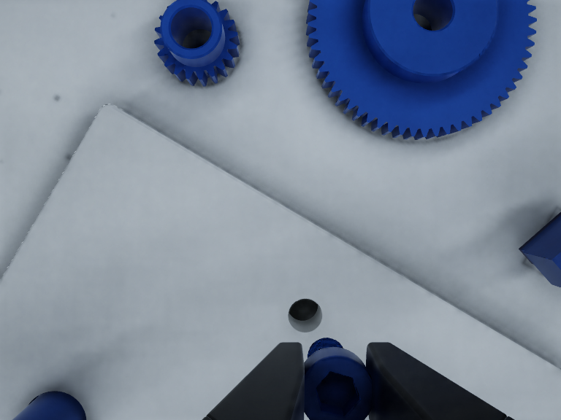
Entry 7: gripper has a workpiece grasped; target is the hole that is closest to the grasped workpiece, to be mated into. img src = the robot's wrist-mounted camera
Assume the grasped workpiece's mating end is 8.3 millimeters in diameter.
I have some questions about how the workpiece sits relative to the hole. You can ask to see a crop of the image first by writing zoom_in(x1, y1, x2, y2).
zoom_in(220, 240, 400, 420)
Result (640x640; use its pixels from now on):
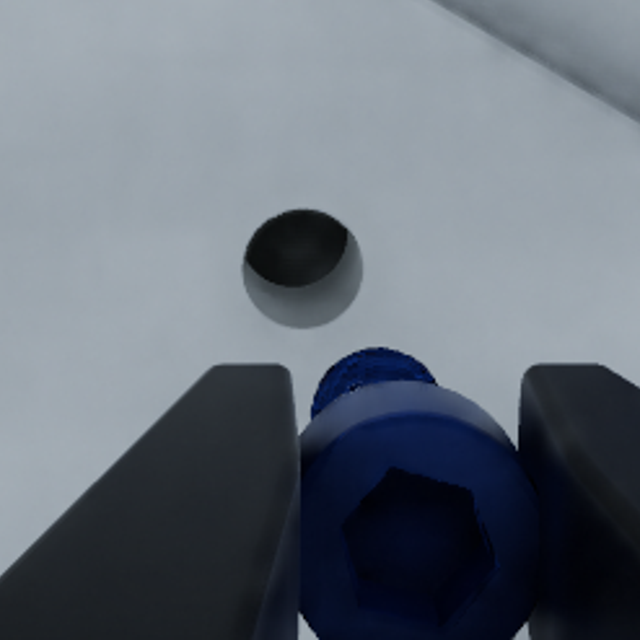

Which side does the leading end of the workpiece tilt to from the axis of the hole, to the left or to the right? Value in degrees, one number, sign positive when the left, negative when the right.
-1.3

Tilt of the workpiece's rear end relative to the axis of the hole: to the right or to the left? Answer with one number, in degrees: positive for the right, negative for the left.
-1.3

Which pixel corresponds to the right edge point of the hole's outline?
(362, 268)

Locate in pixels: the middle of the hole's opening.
(302, 269)

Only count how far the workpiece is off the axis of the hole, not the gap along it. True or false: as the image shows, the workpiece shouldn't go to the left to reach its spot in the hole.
False

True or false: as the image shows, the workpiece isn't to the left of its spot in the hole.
True

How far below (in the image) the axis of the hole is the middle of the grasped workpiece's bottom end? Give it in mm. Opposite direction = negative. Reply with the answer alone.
2.5

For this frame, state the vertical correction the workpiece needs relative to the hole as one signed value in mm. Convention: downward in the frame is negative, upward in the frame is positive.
+2.5 mm

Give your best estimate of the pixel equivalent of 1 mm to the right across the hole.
13.2

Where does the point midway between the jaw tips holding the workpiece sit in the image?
(378, 463)

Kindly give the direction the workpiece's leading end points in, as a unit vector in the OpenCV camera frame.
[0.01, 0.02, 1.00]

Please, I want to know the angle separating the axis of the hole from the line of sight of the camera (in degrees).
12.3

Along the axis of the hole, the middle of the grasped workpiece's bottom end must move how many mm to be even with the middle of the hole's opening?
Hard to tell when looking along the axis: roughly 25 to 43 mm. A side view would settle it.

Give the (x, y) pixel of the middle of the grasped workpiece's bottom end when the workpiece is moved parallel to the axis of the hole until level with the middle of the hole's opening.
(341, 301)

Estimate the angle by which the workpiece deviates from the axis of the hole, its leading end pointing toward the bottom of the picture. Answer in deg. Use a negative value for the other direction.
3.0
